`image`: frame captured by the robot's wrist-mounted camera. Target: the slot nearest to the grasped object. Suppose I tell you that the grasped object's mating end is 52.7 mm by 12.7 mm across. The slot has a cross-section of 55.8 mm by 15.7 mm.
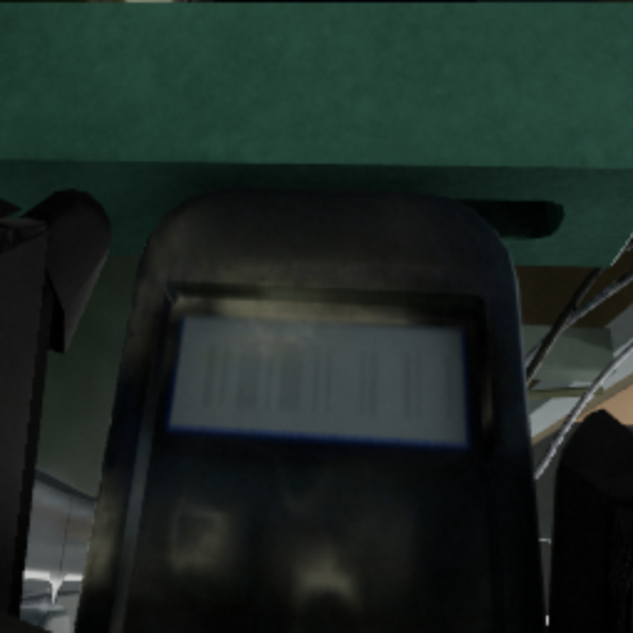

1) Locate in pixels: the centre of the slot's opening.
[382, 218]

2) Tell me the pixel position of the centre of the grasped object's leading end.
[328, 198]

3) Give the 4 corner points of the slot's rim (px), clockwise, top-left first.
[201, 194], [571, 201], [552, 240], [214, 233]

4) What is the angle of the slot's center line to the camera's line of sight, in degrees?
67

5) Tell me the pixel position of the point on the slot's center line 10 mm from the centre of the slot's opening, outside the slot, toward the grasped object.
[382, 280]

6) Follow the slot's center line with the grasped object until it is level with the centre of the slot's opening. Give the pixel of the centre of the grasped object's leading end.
[328, 193]

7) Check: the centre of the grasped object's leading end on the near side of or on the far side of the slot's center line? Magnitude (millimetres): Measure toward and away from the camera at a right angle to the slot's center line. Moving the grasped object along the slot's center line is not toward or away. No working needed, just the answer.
9.2 mm to the near side

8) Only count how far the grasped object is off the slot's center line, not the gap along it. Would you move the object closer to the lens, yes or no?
No

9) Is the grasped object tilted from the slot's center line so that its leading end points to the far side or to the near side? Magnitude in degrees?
1° to the far side

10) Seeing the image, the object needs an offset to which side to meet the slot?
The right

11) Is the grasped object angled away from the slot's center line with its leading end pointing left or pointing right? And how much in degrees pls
1° right

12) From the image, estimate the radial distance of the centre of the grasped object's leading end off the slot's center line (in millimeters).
12.4

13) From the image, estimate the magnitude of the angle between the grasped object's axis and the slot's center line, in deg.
2
